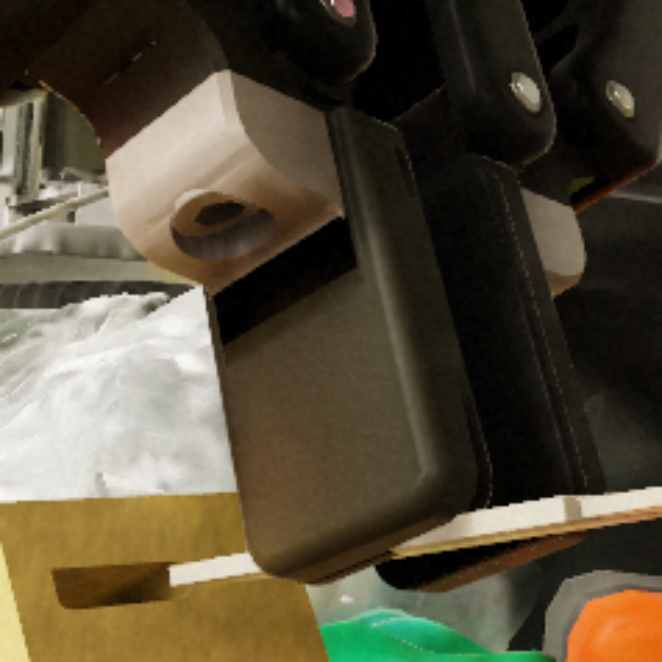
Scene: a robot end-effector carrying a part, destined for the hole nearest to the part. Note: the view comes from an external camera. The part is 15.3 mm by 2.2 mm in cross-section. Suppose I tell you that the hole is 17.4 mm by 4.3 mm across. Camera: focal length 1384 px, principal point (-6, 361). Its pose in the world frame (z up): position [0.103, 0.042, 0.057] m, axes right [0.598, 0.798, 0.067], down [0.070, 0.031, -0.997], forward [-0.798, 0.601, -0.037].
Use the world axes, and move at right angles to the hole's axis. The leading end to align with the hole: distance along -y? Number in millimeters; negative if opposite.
8.3

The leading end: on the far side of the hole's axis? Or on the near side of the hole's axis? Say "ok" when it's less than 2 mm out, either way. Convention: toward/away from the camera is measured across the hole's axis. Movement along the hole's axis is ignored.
Far side

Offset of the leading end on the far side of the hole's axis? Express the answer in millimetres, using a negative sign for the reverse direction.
7.8

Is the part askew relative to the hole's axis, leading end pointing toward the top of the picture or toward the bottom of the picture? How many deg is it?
Up, 10 degrees

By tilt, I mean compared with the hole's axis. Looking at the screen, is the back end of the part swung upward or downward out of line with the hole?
downward

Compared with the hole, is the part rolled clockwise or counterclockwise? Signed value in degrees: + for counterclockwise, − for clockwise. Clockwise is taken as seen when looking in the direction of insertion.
0

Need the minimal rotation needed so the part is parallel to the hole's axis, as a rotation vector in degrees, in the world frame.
[-1, -11, 2]

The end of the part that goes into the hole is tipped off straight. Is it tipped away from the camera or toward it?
away

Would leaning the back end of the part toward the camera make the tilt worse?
Yes

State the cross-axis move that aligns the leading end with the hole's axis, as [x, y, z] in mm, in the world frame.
[-0.6, -8.3, 1.1]

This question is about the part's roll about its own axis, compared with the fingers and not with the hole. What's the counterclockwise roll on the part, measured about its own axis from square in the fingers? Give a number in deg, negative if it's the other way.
11
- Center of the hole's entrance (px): (122, 584)
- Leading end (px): (225, 572)
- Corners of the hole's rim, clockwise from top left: (50, 569), (178, 558), (190, 598), (61, 611)
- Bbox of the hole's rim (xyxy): [50, 558, 190, 611]
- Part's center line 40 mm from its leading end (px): (580, 513)
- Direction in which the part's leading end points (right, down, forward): [-0.55, 0.24, 0.80]
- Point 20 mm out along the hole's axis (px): (260, 516)
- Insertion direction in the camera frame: [-0.56, 0.42, 0.72]
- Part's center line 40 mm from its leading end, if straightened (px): (563, 416)
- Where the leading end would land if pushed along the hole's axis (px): (185, 590)
